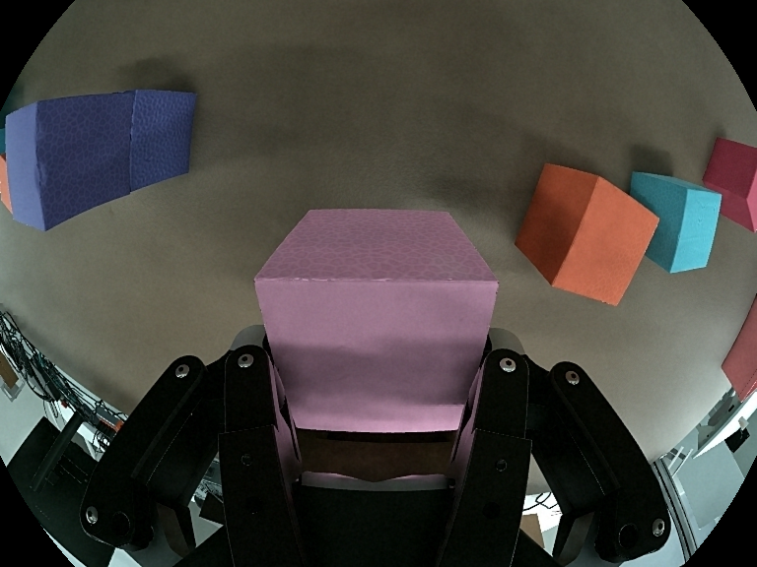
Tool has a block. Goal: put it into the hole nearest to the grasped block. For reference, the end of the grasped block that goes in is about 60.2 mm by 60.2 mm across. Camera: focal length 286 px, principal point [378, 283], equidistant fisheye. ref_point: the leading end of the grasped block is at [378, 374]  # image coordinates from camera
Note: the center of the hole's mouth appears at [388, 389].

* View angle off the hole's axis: 39.6°
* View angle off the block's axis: 41.3°
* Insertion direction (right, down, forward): [0.01, 0.87, 0.49]

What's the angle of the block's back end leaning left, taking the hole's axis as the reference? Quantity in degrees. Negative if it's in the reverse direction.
-0.9
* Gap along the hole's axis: 17.2 mm
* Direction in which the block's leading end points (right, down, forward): [-0.01, 0.86, 0.51]

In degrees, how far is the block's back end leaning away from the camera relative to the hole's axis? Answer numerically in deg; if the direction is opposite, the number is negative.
-1.1

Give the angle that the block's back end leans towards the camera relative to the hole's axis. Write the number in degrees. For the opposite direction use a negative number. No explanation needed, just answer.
1.1
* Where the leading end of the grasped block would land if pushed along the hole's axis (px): [378, 398]

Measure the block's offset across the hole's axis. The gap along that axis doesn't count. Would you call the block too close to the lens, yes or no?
Yes

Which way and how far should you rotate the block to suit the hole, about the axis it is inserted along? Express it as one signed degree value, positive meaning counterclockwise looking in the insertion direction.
-2.0°

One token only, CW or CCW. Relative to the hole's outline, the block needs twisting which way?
CW

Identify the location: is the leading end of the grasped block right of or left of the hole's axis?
Left

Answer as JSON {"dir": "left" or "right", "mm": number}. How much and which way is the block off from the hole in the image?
{"dir": "left", "mm": 4.9}
